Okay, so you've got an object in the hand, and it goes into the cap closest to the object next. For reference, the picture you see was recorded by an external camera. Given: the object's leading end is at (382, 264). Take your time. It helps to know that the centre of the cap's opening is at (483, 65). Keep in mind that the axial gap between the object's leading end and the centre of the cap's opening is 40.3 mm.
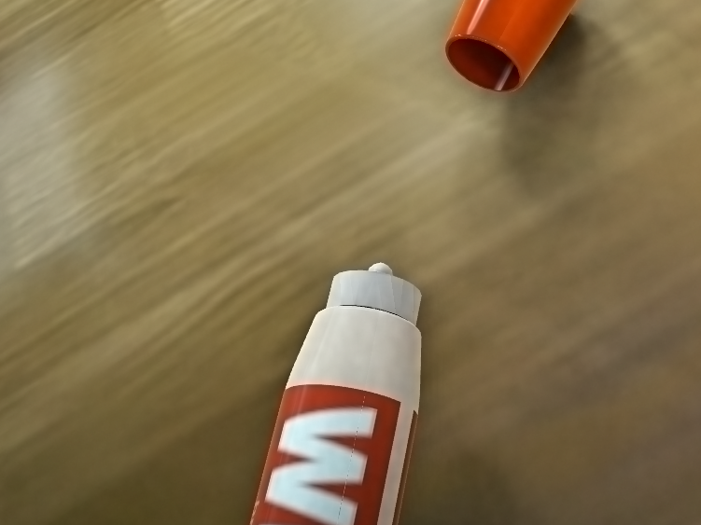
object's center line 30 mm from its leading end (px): (334, 480)
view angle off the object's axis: 69 degrees
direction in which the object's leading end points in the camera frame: [0.13, -0.84, 0.52]
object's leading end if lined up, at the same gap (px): (371, 269)
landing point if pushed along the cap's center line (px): (495, 55)
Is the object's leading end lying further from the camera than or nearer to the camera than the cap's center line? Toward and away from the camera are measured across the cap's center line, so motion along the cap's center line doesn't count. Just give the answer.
nearer
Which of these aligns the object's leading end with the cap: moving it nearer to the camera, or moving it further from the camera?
further
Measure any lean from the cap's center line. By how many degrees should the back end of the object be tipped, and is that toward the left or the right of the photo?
15°, toward the left.
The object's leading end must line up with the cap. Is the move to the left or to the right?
left
